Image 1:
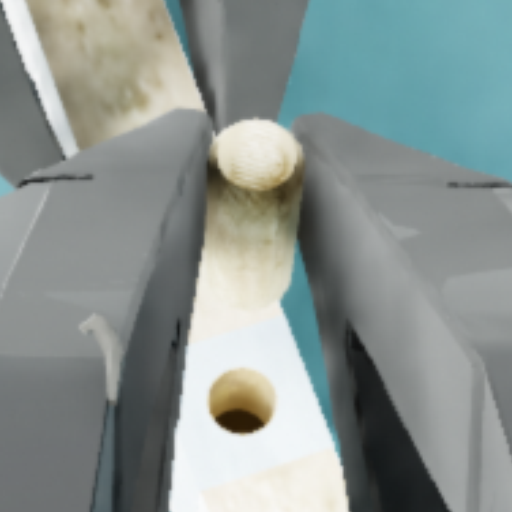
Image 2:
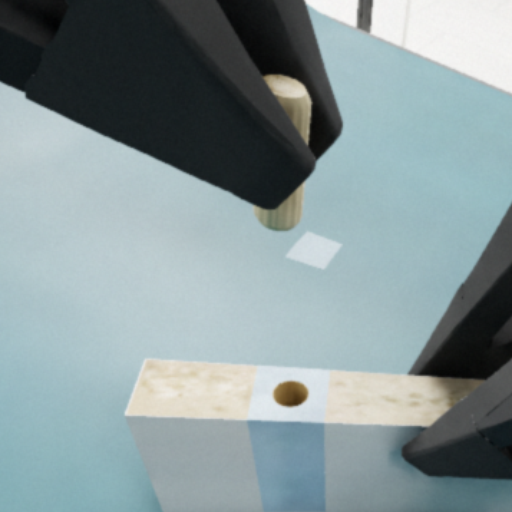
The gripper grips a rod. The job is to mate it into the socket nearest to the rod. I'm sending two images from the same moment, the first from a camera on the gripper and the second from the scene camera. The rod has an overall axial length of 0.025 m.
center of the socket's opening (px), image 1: (242, 401)
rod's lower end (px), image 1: (247, 277)
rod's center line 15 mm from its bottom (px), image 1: (252, 207)
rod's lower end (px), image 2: (277, 219)
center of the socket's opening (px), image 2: (290, 393)
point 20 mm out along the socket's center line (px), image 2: (289, 336)
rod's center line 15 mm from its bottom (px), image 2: (281, 144)
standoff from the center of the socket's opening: 48.6 mm
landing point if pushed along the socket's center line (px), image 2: (283, 387)
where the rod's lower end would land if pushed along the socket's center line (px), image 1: (234, 420)

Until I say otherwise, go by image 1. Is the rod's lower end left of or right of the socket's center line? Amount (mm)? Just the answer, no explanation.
left, 0.7 mm

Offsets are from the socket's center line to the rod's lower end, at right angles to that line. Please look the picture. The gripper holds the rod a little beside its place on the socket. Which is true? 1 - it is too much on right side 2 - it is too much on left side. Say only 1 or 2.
2

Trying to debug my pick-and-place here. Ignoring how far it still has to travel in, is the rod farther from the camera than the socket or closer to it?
Closer

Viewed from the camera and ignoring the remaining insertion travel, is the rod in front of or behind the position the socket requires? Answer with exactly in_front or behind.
in_front

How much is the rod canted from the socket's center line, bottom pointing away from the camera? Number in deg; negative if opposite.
-4

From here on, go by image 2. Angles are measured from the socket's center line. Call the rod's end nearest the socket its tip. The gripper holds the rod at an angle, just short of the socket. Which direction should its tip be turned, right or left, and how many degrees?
Right, 3 degrees
